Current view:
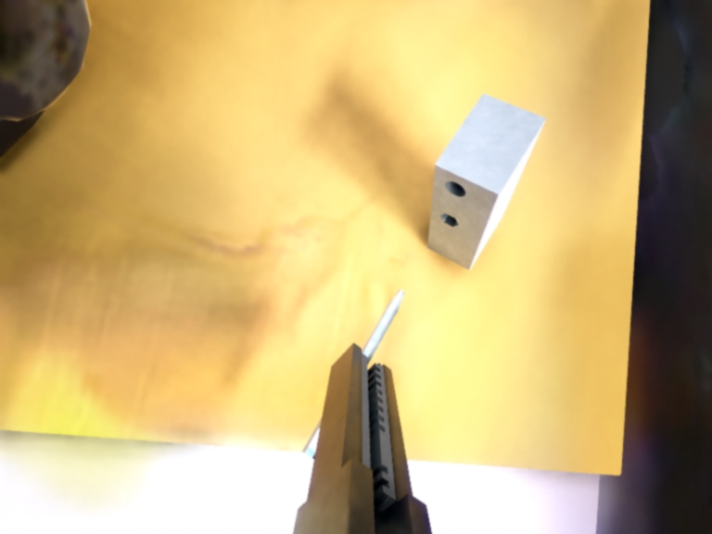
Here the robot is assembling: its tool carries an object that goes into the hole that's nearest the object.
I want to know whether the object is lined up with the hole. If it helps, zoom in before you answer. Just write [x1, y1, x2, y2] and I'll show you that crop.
[310, 160, 530, 380]
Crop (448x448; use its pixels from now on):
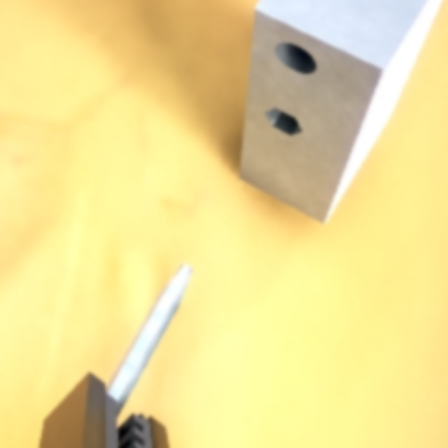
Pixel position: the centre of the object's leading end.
(186, 267)
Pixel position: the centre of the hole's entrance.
(283, 121)
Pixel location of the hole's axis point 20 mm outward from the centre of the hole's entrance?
(229, 205)
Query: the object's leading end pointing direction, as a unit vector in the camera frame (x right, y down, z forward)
[0.49, -0.77, 0.41]
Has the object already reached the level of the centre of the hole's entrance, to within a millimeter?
no
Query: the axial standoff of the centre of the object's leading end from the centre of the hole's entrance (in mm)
32.7 mm
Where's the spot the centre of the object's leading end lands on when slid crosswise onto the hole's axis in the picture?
(194, 261)
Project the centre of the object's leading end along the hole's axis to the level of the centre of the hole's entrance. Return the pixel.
(272, 134)
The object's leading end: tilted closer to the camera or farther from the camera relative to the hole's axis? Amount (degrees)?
farther, 11°
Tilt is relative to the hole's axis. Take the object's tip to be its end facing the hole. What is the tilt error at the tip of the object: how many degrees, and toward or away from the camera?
11° away from the camera
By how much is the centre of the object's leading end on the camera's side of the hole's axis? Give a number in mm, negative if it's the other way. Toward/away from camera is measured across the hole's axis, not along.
-7.3
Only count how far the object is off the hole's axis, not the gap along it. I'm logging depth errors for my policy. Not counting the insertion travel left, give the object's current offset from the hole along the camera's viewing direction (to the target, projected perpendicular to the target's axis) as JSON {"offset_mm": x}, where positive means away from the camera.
{"offset_mm": 7.3}
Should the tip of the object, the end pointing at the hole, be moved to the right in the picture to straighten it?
Yes
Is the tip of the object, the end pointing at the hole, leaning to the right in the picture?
No
